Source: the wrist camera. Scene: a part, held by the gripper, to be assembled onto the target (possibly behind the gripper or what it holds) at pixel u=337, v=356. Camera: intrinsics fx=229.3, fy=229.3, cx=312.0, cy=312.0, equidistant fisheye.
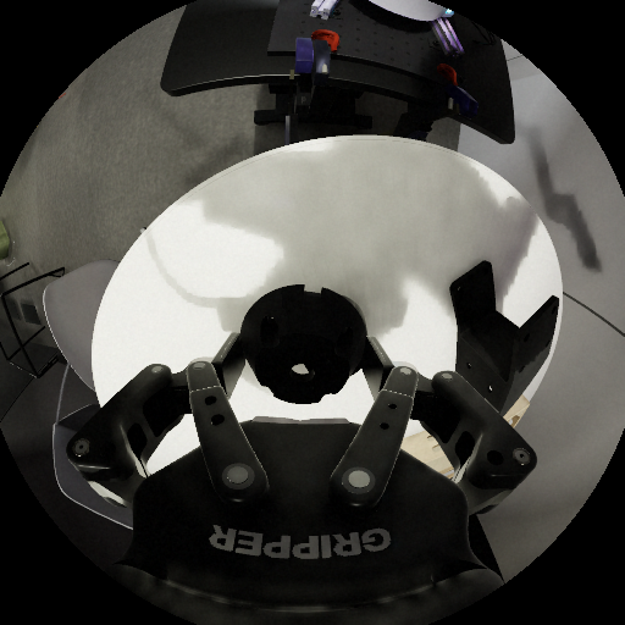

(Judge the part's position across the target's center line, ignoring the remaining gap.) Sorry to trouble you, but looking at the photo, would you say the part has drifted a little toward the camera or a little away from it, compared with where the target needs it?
toward
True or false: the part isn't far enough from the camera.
True
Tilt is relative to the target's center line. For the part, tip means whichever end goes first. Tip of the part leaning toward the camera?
No
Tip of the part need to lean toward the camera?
Yes
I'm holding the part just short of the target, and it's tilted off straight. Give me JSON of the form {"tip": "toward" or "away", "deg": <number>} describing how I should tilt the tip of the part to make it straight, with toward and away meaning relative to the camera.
{"tip": "toward", "deg": 2}
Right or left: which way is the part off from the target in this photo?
It's off to the left.
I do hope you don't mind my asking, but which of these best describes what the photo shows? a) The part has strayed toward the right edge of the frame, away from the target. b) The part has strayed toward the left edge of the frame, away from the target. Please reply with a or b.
b
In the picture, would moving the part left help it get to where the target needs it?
No
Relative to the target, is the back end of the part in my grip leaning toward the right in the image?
No
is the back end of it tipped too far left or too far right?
left
